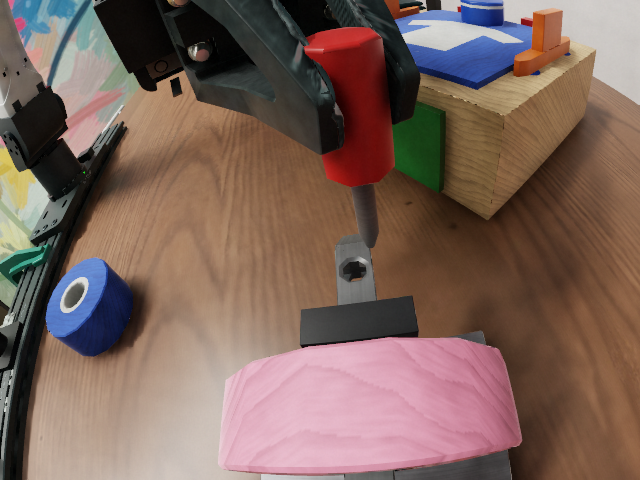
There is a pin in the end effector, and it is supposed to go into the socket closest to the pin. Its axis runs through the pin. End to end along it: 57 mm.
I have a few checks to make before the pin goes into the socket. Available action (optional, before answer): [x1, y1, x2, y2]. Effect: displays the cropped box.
[300, 130, 480, 310]
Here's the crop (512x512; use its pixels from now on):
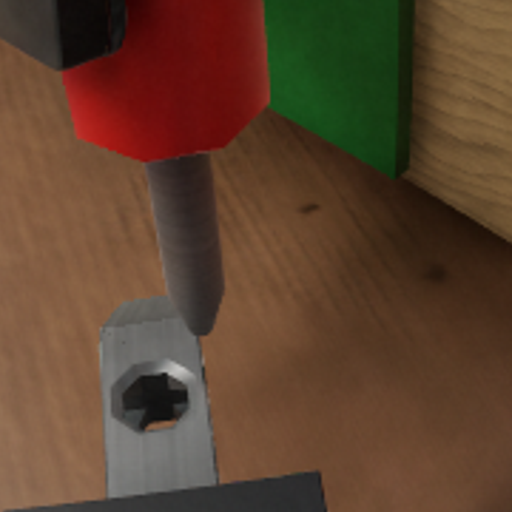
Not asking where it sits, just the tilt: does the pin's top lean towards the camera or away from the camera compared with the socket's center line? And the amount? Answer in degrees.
Away, 0.7°
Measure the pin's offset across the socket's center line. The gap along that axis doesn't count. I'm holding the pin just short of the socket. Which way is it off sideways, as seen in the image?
Right.
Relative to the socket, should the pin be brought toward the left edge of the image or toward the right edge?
It should be brought toward the left edge.
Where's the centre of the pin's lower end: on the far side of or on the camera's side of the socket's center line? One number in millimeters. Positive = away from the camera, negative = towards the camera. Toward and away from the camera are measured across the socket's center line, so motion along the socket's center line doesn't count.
+2
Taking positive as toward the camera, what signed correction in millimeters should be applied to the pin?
+2 mm
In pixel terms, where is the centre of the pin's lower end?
(201, 328)
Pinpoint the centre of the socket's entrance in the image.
(153, 395)
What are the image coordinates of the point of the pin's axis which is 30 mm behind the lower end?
(164, 75)
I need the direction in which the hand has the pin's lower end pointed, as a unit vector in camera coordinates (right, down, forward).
[0.20, 0.66, 0.73]
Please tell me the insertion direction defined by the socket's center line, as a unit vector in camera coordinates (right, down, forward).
[0.22, 0.65, 0.73]
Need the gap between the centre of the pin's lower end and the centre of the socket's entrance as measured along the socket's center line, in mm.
6 mm
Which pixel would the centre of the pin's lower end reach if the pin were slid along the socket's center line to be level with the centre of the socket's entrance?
(207, 367)
